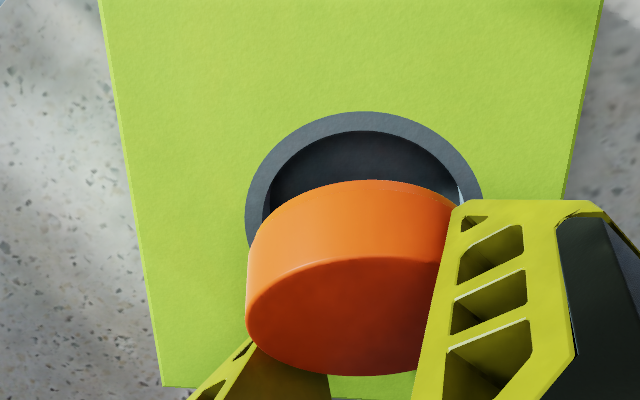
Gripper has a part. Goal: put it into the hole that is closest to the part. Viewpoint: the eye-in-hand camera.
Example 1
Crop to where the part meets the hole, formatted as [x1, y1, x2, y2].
[200, 10, 590, 400]
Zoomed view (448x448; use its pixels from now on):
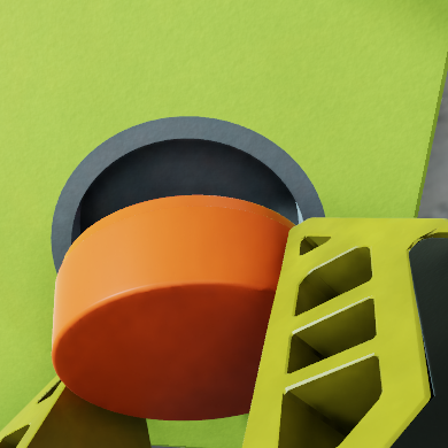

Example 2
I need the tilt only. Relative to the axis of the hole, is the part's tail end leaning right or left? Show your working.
Leading end at (186, 281)
10 mm back along its center line: (190, 324)
If it were straight, that would be at (185, 308)
The difference has a component of 5.1 px right
At about 5.43 px/mm, that's 5.1 / 5.43 = 0.9 mm
Its tail end leans asin(0.9 / 10) = 5° that way, so its leading end points left
Answer: Right

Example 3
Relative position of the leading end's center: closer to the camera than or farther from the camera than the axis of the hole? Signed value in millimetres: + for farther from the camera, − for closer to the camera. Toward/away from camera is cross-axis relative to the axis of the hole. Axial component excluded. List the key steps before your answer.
Leading end at (186, 281), hole at (186, 251)
Gap along the axis ≈ 15.6 mm
Pushed straight in, it lands at (188, 245)
Its miss has a component of 5.6 px closer to the camera
Scale that way ≈ 4.01 px/mm
Offset = 5.6 / 4.01 = 1.4 mm
Answer: -1.4

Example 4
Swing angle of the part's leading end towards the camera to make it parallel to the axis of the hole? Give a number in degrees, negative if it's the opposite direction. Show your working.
If it were straight, the part would be seen about 30° from end-on
It's seen about 55° from end-on
Its tail end leans 55 - 30 = 25° farther from the camera, so its leading end points closer to the camera
Answer: -25

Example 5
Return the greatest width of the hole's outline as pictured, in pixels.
234

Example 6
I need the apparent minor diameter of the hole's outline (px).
208

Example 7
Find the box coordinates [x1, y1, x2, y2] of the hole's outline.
[71, 138, 305, 347]

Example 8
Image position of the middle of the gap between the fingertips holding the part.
(202, 304)

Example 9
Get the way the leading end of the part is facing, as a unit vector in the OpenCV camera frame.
[-0.01, -0.75, 0.66]

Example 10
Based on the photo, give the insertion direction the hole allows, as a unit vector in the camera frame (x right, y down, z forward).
[0.09, -0.41, 0.91]

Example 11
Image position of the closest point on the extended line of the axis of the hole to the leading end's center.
(185, 287)
